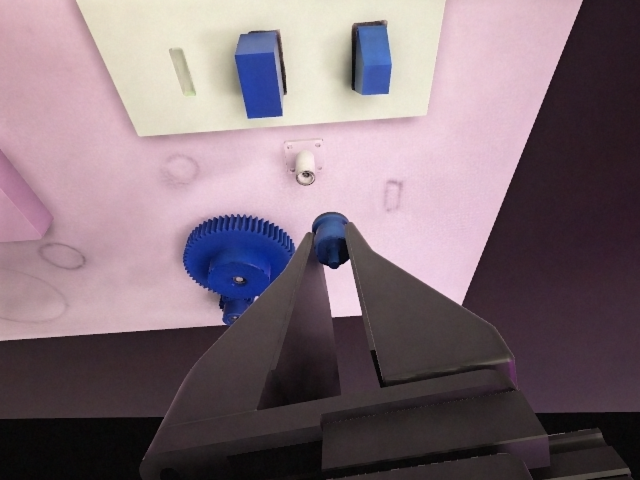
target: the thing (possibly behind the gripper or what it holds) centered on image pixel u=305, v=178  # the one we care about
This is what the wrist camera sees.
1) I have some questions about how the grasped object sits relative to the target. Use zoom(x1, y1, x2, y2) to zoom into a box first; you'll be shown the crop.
zoom(240, 140, 430, 330)
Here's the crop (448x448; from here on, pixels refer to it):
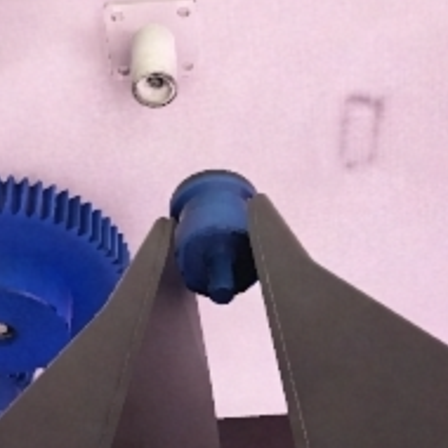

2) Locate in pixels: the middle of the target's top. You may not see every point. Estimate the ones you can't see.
[154, 90]

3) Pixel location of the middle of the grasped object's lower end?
[214, 206]

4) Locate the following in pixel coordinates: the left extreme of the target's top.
[131, 92]

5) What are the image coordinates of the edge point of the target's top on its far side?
[156, 109]

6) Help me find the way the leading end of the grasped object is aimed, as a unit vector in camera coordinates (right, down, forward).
[-0.02, -0.58, 0.81]

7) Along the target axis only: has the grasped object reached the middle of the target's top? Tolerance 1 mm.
no

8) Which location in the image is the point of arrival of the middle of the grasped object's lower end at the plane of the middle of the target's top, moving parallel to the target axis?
[203, 84]

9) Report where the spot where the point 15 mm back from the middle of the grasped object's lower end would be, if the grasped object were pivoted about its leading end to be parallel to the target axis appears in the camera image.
[221, 279]

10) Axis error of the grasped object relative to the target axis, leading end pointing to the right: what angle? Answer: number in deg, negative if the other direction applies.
1

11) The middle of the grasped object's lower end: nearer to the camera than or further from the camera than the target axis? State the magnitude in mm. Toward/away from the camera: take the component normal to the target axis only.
0.7 mm nearer

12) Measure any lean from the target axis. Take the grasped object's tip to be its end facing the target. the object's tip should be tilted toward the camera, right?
yes

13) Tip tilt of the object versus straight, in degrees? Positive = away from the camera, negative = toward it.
+11°

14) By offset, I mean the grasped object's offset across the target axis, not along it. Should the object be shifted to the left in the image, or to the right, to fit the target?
It should be shifted to the left.

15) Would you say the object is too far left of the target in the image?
No
